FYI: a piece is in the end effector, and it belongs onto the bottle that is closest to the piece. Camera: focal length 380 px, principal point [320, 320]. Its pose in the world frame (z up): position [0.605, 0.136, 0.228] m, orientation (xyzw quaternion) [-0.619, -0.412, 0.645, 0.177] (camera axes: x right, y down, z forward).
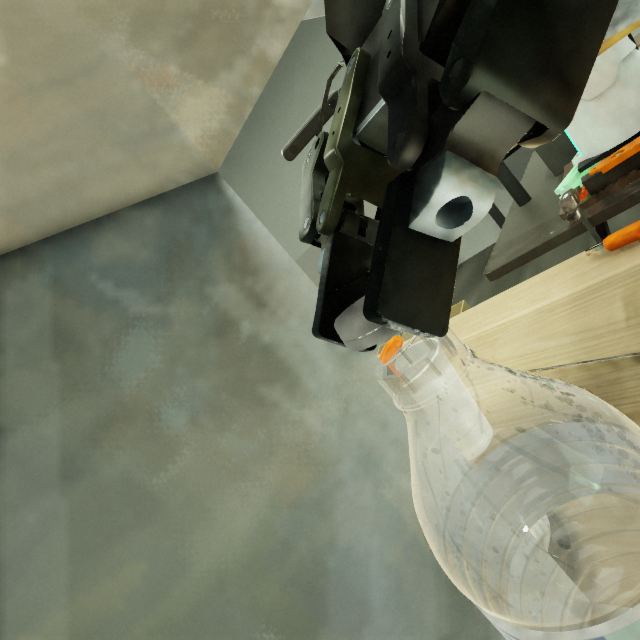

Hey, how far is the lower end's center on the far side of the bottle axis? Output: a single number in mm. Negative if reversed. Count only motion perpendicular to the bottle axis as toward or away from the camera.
8.5
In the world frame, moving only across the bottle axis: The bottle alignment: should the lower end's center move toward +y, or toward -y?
+y
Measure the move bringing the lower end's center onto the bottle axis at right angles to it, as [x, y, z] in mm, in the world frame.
[8.3, 2.0, 0.0]
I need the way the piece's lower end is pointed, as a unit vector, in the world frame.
[0.03, -0.13, -0.99]
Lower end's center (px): [386, 326]
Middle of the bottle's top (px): [411, 353]
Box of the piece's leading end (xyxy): [348, 301, 427, 352]
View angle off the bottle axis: 71.6°
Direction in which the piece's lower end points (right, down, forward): [0.55, 0.83, 0.12]
